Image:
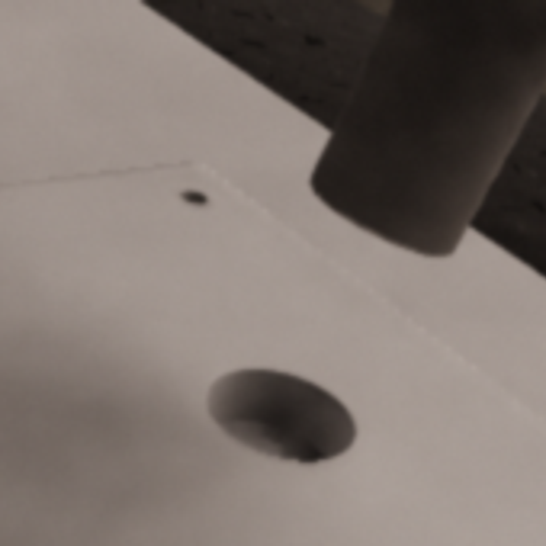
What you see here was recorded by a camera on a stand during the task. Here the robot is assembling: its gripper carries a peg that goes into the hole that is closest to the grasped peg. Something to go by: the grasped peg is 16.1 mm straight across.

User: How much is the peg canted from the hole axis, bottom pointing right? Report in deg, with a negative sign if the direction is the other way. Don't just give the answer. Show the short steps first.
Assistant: Bottom at (380, 219)
20 mm back along its center line: (482, 18)
If it were straight, that would be at (451, 13)
The difference has a component of 31.9 px right
At about 11.04 px/mm, that's 31.9 / 11.04 = 2.9 mm
Its back end leans asin(2.9 / 20) = 8° that way, so its bottom points left
Answer: -8
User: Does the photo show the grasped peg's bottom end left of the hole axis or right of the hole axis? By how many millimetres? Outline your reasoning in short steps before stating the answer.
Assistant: Bottom at (380, 219), hole at (281, 412)
Gap along the axis ≈ 24.5 mm
Pushed straight in, it lands at (310, 420)
Its miss has a component of 30.3 px right
Scale that way ≈ 8.91 px/mm
Offset = 30.3 / 8.91 = 3.4 mm
Answer: 3.4 mm right
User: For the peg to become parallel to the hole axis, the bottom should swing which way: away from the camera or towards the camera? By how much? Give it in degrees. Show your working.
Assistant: If it were straight, the peg would be seen about 67° from end-on
It's seen about 78° from end-on
Its back end leans 78 - 67 = 11° away from the camera, so its bottom points towards the camera
Answer: 11° away
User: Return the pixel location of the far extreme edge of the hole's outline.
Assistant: (294, 375)
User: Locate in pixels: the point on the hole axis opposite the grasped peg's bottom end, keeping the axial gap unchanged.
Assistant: (347, 210)
